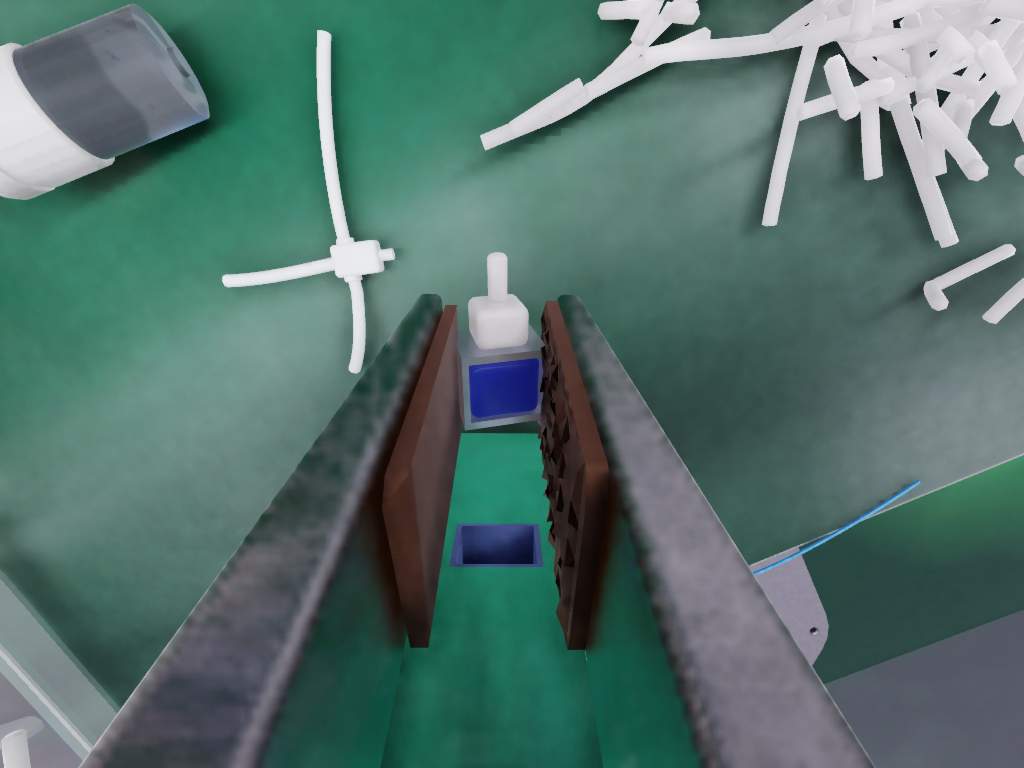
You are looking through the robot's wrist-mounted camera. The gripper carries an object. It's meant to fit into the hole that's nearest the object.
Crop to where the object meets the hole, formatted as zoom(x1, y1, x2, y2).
zoom(280, 190, 790, 700)
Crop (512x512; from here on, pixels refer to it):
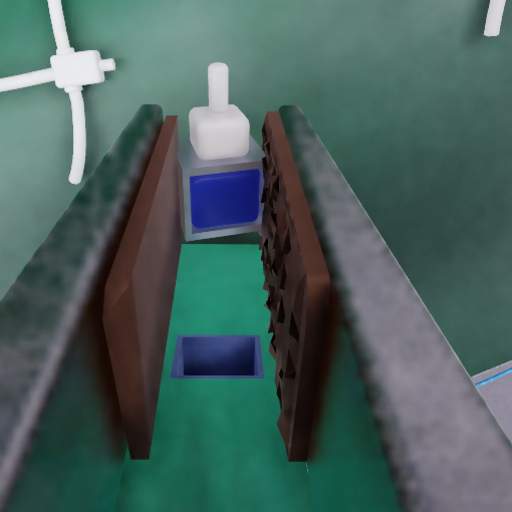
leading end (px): [219, 218]
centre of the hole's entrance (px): [217, 355]
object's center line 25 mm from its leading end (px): [218, 88]
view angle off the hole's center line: 55°
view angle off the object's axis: 58°
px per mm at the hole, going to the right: 4.9
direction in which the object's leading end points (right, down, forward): [-0.01, 0.88, 0.48]
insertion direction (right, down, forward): [-0.01, 0.96, 0.28]
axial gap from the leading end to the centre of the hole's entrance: 28.7 mm
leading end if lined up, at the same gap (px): [217, 221]
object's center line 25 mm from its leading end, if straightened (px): [219, 83]
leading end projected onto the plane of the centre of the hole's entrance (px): [219, 349]

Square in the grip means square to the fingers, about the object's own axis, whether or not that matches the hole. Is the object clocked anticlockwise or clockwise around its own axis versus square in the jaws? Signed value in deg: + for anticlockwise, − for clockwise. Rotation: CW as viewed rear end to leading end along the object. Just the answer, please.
+15

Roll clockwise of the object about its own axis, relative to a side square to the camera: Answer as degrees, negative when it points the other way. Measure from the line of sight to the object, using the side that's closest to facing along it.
-13

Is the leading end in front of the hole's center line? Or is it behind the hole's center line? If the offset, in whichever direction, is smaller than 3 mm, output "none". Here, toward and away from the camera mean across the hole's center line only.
none

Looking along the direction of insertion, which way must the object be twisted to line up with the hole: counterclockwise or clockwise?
clockwise

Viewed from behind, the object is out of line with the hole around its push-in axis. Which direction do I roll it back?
Clockwise

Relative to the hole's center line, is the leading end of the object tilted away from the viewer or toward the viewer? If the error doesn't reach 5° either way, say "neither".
away

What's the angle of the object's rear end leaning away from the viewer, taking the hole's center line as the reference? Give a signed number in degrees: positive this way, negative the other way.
-13
